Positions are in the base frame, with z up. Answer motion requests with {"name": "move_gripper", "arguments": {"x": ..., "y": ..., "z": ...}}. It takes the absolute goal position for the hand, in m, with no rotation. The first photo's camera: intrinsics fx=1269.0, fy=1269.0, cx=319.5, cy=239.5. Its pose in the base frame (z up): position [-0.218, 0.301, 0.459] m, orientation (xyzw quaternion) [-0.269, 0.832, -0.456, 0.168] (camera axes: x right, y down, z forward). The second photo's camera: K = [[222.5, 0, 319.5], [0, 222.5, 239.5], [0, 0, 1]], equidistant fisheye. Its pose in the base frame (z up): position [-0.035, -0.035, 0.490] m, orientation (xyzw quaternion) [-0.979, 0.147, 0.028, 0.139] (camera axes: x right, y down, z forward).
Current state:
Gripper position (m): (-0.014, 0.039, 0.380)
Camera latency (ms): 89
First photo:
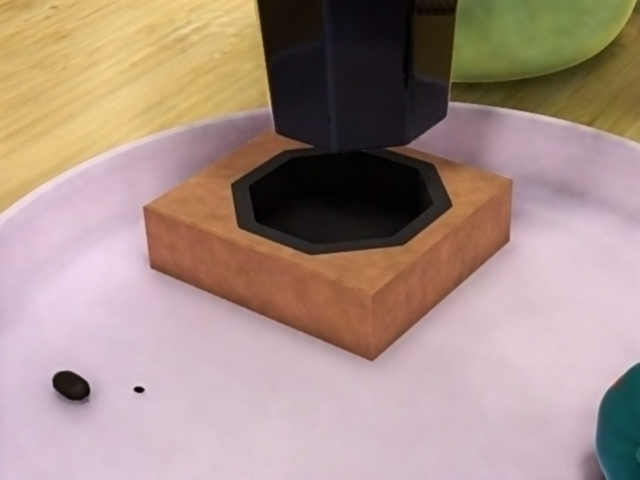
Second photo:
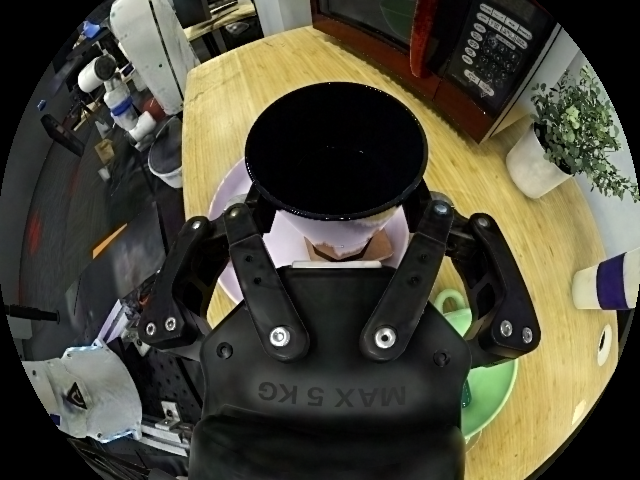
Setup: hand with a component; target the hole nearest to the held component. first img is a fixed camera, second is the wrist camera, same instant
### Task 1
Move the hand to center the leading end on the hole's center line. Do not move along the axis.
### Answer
{"name": "move_gripper", "arguments": {"x": -0.012, "y": 0.045, "z": 0.380}}
